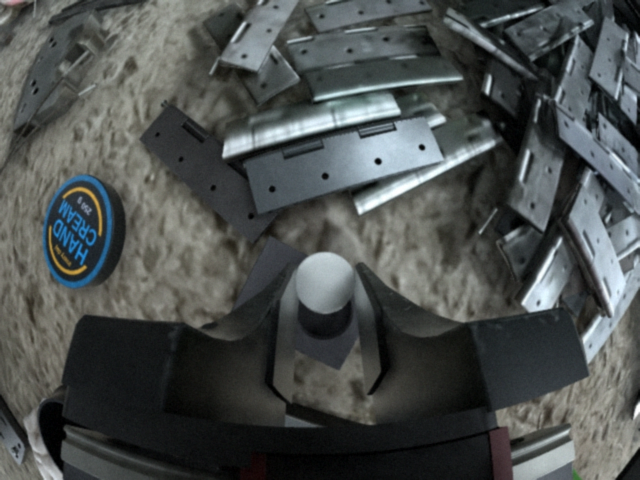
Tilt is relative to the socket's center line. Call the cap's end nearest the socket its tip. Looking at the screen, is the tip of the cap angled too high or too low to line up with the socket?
Too low

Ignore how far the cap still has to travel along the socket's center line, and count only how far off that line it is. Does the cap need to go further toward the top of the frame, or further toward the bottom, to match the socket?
Further toward the bottom
